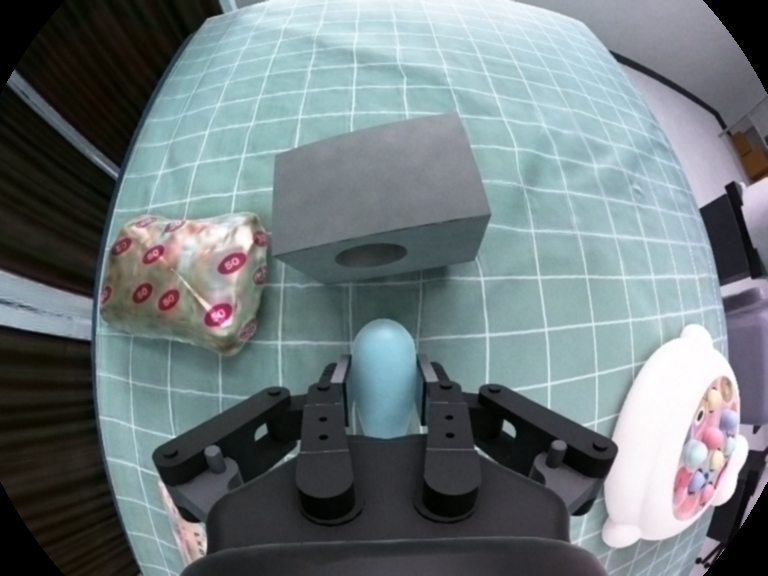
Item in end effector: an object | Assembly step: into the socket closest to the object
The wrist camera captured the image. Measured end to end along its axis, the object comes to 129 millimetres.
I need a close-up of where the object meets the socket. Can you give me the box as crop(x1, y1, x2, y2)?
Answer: crop(230, 190, 510, 470)
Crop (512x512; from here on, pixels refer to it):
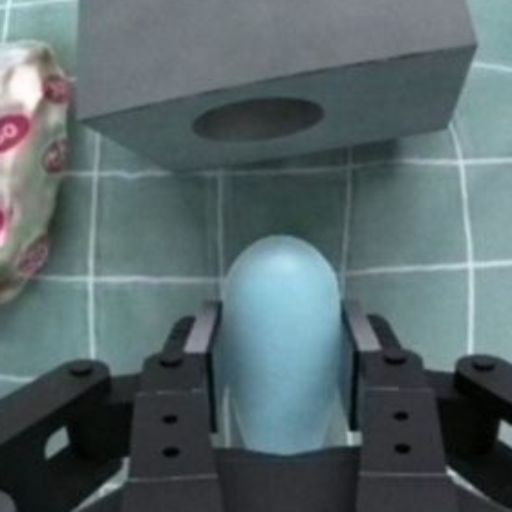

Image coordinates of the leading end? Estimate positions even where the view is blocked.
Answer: (279, 235)

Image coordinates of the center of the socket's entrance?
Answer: (258, 122)

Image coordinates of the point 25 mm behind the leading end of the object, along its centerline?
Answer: (281, 328)

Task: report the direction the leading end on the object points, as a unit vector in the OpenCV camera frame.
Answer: [-0.02, -0.99, 0.17]

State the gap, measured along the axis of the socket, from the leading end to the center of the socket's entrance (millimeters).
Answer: 31.5

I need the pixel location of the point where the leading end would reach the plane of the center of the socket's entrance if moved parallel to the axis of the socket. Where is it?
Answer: (265, 124)

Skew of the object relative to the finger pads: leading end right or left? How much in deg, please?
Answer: 1° left

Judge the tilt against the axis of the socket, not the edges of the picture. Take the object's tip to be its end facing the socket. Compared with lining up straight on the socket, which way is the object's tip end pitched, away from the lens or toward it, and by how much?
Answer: Toward the lens, 3°

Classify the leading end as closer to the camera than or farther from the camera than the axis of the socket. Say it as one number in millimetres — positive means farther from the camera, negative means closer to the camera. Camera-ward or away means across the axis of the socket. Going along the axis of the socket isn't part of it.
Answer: 2.6

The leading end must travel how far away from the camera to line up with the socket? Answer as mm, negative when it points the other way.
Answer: -2.6

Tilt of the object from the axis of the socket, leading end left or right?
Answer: right

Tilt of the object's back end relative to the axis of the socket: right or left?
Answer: left

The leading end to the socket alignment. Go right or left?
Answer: left

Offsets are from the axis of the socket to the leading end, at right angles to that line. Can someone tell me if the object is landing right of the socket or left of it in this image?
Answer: It's landing right of it.
